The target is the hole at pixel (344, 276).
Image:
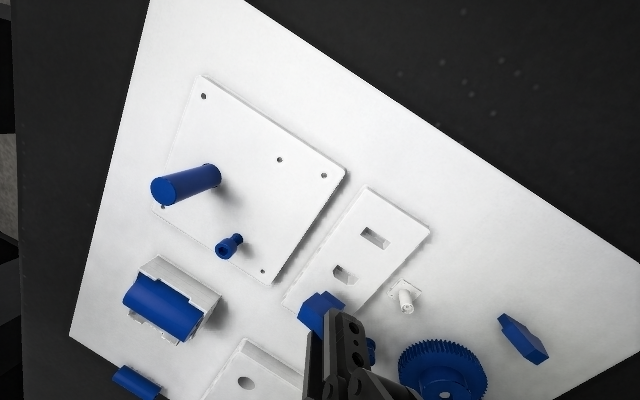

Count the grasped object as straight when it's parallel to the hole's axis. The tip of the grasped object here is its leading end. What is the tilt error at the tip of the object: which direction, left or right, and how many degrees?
Right, 22°
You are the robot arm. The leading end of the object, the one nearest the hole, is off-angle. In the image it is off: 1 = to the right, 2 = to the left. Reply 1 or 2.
1
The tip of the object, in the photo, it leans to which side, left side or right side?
right
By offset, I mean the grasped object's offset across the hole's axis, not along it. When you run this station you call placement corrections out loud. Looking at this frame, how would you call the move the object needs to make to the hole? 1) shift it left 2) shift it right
2
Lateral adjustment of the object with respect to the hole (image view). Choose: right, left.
Right
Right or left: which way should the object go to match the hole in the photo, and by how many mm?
Right, 5 mm
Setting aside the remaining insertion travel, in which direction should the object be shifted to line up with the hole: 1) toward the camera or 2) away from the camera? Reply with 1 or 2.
1
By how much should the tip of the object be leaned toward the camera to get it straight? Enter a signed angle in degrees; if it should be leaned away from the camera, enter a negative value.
10°
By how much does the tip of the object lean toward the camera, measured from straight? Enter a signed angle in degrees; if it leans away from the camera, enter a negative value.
-10°
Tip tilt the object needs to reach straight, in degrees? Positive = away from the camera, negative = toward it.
-10°
